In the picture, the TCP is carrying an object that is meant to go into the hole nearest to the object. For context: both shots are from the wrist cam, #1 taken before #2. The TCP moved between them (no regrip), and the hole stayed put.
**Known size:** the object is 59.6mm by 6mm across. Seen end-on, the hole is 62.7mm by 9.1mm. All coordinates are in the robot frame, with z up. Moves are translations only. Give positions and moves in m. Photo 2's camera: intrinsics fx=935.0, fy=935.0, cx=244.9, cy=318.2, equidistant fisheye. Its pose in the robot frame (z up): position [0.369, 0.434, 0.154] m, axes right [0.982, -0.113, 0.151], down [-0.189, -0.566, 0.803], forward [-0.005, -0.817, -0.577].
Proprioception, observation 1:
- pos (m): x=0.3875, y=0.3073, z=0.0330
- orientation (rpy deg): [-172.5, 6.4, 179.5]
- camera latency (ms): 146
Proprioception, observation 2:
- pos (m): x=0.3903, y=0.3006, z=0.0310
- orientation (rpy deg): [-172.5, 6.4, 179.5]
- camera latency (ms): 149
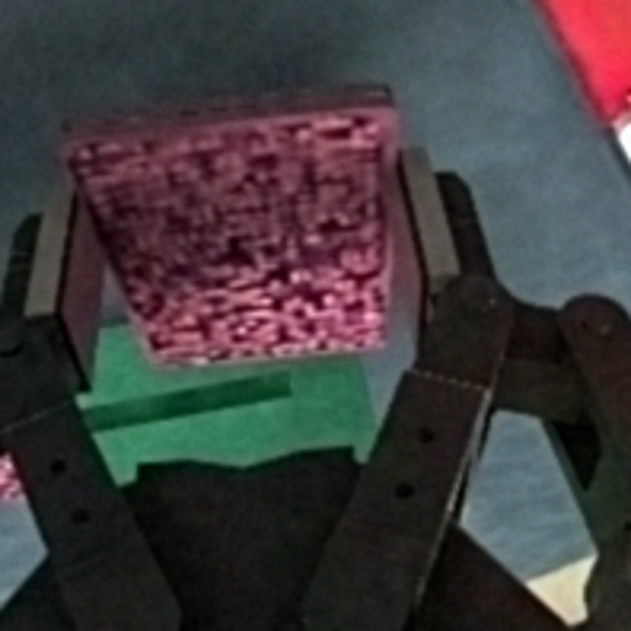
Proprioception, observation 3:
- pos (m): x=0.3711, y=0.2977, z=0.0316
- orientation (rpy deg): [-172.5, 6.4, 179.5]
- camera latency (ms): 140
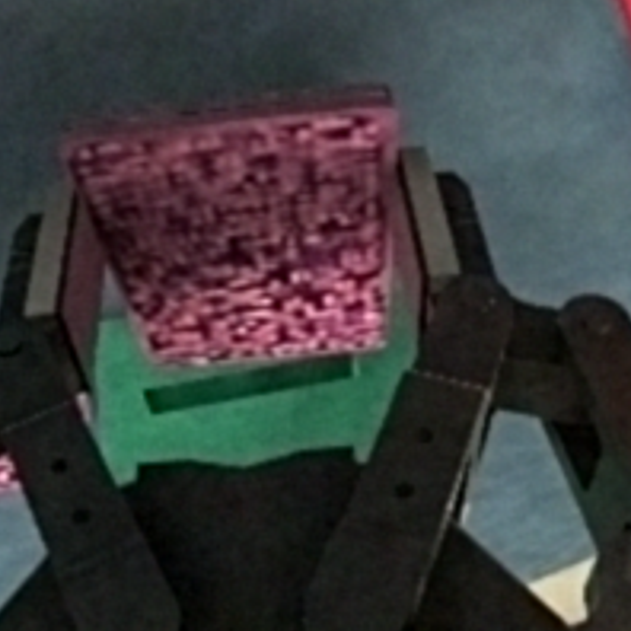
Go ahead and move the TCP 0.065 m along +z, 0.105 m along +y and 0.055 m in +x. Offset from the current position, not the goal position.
x=0.0550, y=0.1050, z=0.0650
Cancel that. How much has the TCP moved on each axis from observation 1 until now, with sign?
x=-0.0164, y=-0.0096, z=-0.0014
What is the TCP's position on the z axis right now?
0.0316
